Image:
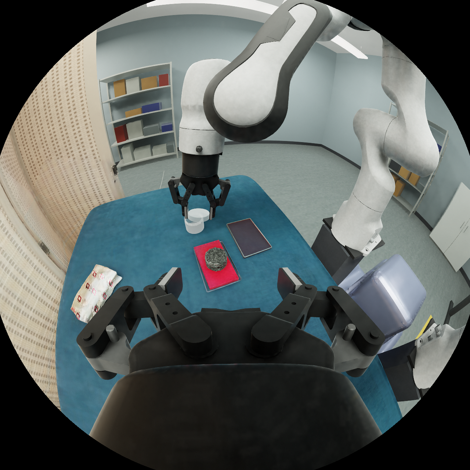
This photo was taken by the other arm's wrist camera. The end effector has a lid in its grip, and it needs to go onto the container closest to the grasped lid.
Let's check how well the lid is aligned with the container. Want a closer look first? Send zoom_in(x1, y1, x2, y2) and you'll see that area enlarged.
zoom_in(160, 170, 260, 270)
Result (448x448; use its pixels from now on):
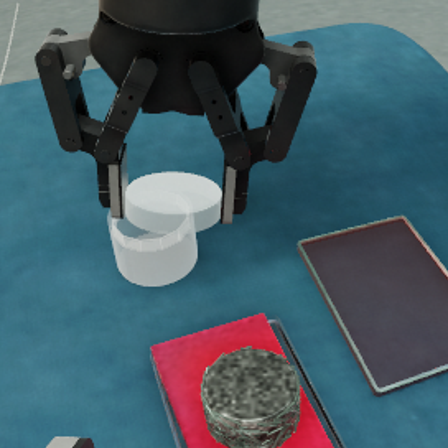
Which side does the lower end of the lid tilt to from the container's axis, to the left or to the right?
Left
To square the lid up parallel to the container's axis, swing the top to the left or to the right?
Left
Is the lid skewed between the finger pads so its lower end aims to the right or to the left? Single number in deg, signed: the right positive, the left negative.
+0.2
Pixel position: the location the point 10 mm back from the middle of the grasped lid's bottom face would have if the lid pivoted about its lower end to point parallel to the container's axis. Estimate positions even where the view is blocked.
[171, 197]
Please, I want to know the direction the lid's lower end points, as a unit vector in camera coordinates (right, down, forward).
[-0.12, 0.84, 0.53]
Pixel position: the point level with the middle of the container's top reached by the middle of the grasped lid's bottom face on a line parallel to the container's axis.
[176, 234]
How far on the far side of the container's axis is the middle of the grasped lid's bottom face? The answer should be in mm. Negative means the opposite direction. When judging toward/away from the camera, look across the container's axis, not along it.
-21
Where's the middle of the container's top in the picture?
[150, 214]
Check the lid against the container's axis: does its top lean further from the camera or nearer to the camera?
Further
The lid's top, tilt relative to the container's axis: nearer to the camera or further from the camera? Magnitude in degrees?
Further, 11.5°
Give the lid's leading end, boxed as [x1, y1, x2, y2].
[125, 190, 221, 234]
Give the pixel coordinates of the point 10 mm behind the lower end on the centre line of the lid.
[173, 195]
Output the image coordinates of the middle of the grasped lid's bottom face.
[173, 211]
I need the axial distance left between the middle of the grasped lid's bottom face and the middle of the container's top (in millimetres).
17 mm
